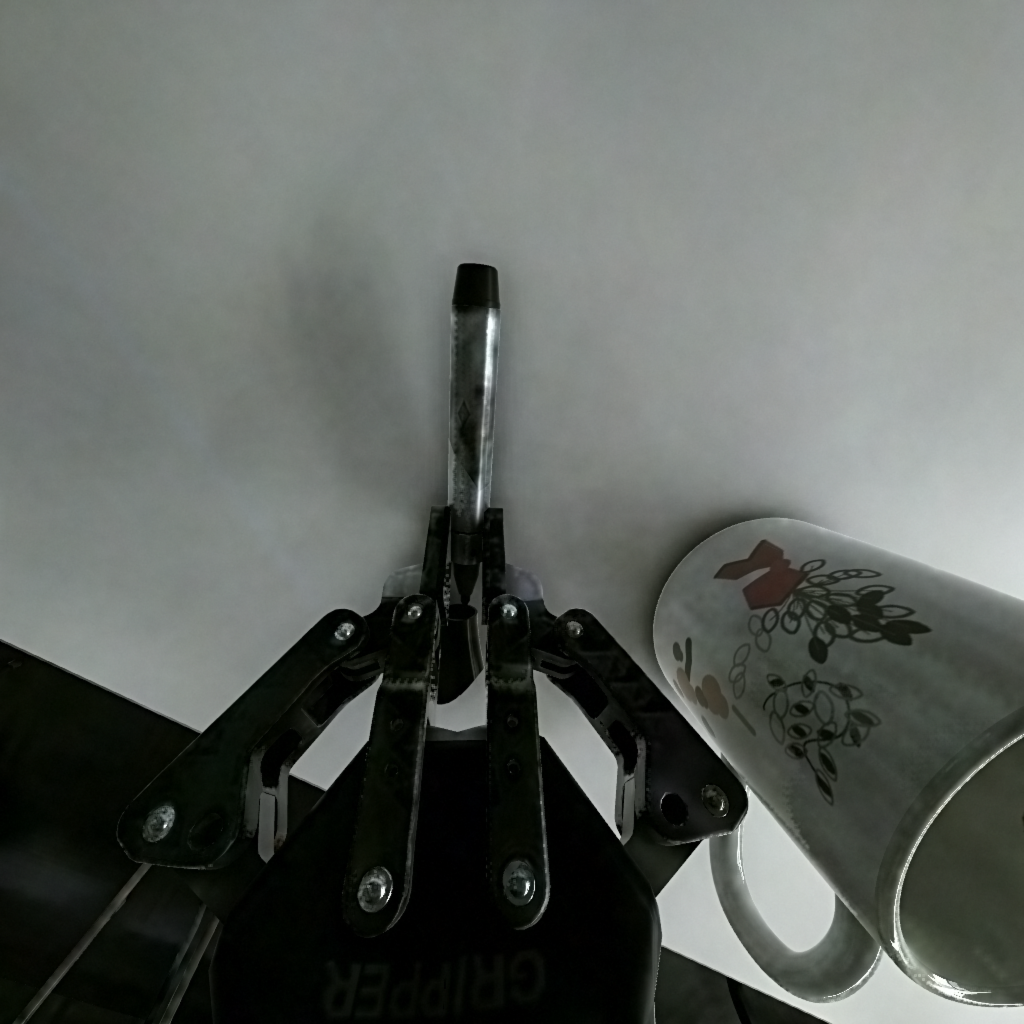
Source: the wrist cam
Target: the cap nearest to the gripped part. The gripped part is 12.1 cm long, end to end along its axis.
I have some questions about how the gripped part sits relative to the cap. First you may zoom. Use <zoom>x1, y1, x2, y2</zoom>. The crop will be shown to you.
<zoom>410, 520, 520, 630</zoom>
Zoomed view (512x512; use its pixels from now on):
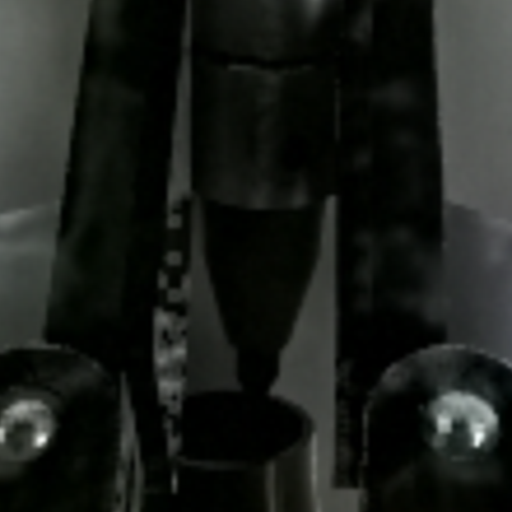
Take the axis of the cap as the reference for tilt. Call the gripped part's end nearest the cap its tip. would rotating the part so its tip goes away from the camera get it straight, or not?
no
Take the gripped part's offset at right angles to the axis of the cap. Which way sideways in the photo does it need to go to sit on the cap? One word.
left
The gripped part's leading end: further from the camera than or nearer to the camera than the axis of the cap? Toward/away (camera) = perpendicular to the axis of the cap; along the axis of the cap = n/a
Further
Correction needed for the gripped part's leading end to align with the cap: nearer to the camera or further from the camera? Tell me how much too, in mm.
3 mm nearer
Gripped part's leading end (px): (256, 398)
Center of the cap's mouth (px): (224, 426)
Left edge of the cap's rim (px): (145, 424)
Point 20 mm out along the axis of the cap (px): (234, 208)
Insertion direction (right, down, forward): [-0.07, 0.98, 0.20]
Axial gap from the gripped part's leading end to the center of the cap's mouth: 1 mm
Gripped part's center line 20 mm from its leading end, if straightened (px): (267, 183)
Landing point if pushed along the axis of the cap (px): (255, 412)
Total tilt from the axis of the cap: 11°
